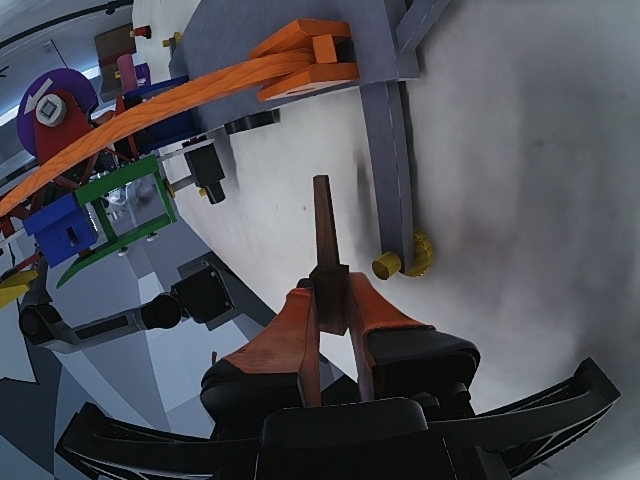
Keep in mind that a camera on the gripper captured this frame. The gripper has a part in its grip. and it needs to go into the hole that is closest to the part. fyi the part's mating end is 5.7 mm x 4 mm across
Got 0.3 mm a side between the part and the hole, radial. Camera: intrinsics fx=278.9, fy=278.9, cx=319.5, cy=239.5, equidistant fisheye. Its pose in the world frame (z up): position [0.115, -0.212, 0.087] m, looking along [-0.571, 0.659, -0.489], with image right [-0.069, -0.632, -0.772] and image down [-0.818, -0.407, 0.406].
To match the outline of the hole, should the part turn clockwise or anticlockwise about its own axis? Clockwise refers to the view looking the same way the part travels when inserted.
Clockwise
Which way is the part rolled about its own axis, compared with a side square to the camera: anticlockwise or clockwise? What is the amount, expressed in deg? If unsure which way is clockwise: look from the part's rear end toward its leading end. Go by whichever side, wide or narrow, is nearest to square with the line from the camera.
Can't tell exactly from this view: somewhere between 13° anticlockwise and 44° anticlockwise. A closer look or another angle would help.
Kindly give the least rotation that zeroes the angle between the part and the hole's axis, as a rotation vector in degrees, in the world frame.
[1, -6, 3]
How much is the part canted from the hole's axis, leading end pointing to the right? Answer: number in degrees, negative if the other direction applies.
7
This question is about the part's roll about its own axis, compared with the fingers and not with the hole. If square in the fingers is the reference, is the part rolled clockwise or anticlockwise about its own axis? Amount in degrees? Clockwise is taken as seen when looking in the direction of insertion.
Unclear from this view: probably between 13° anticlockwise and 44° anticlockwise. I'd look again from closer, or from another side.
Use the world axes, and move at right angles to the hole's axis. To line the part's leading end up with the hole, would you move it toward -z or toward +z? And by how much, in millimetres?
+z, 1.4 mm
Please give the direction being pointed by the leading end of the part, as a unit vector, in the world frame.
[0.98, 0.16, -0.10]
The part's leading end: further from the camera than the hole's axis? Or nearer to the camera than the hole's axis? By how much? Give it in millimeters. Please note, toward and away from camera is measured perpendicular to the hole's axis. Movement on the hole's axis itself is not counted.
Can't tell exactly from this view: somewhere between 1.0 mm nearer and 17.0 mm further. I'd look again from closer, or from another side.
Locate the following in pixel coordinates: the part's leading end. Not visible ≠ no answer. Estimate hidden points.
(320, 175)
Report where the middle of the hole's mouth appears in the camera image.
(299, 90)
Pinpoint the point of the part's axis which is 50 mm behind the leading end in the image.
(330, 289)
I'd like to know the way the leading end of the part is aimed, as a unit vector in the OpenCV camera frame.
[-0.09, -0.91, -0.41]
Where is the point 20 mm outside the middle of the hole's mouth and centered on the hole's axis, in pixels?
(312, 145)
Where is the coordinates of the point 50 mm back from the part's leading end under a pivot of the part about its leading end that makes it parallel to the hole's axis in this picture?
(343, 285)
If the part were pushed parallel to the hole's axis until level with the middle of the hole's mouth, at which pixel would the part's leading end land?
(301, 90)
